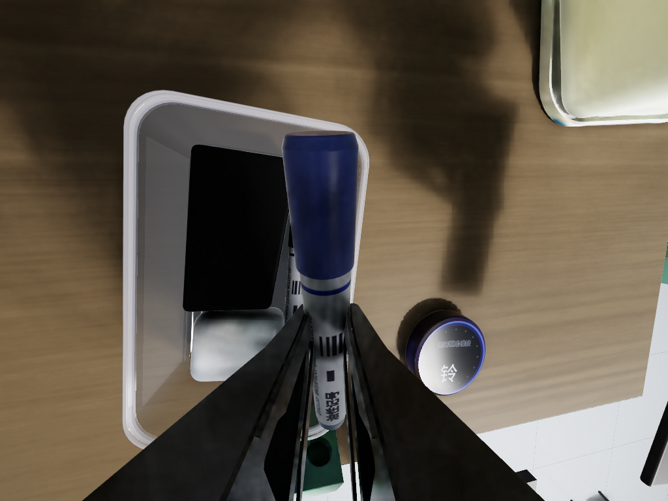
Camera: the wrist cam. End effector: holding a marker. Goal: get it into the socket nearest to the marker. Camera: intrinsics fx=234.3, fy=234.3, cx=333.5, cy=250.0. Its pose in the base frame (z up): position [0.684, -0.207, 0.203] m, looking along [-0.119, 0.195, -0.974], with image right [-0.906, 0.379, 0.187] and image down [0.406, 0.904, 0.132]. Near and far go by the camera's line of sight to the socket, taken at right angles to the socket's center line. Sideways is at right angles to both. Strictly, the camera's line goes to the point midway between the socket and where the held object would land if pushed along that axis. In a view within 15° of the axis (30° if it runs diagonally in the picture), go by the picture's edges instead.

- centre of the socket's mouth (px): [319, 451]
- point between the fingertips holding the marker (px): [327, 316]
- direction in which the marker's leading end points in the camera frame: [0.02, 0.86, 0.52]
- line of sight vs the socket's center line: 15°
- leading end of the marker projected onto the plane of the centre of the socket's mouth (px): [318, 445]

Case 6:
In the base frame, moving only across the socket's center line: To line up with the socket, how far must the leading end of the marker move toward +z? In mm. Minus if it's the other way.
+2.7

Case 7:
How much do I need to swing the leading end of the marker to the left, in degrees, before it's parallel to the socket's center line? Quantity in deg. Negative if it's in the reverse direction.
+12

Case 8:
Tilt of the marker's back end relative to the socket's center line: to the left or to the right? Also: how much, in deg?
12° left

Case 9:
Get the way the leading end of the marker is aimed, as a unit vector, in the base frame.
[0.27, 0.88, -0.39]

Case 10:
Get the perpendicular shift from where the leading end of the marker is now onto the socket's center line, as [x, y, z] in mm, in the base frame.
[0.3, 1.6, 2.7]

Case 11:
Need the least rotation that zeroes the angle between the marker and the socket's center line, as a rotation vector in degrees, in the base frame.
[-8, -1, -9]

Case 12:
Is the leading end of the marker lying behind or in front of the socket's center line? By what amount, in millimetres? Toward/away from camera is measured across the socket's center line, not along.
2.3 mm behind

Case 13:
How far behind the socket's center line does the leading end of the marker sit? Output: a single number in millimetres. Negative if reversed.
+2.3

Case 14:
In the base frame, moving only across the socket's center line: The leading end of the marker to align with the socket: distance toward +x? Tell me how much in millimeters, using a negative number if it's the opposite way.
+0.3
